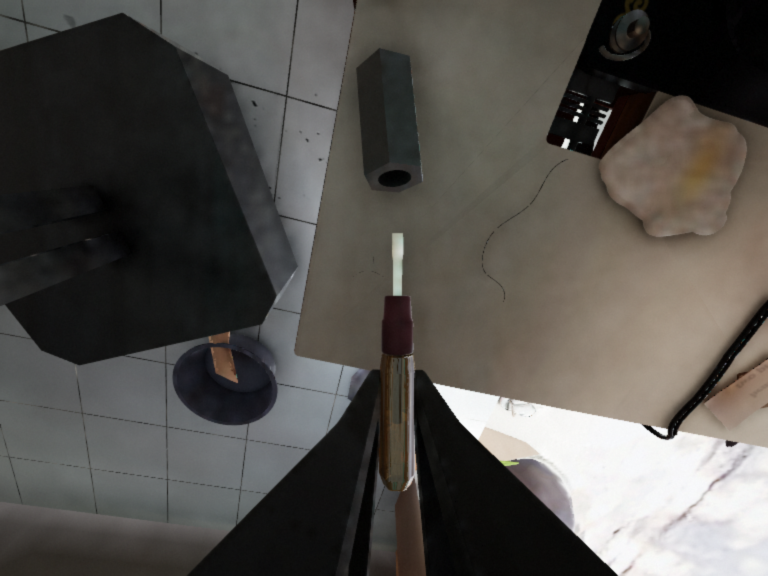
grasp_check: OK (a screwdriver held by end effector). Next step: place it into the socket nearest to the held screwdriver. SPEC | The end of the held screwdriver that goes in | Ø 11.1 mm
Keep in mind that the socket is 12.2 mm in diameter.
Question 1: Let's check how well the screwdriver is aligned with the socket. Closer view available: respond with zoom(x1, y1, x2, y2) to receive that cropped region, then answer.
zoom(270, 150, 530, 410)
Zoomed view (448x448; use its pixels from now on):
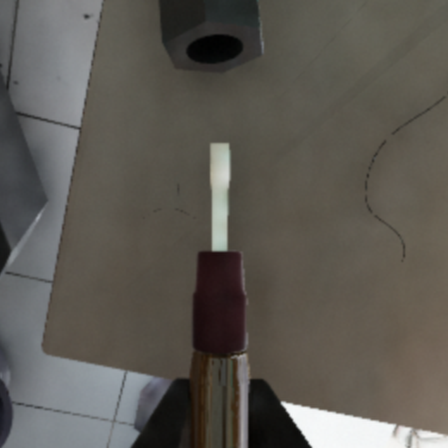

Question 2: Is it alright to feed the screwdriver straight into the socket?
Not yet. Tilt the screwdriver's back end 5 degrees right and 7 degrees to the near side, pivoting on its leading end. Move the screwdriver 0.6 mm right. Then push it straight in.
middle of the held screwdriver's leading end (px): (220, 143)
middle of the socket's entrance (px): (214, 49)
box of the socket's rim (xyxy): [186, 34, 243, 63]
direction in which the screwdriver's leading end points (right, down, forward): [0.00, -1.00, 0.03]
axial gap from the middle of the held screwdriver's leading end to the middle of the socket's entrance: 21.0 mm
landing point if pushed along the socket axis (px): (211, 49)
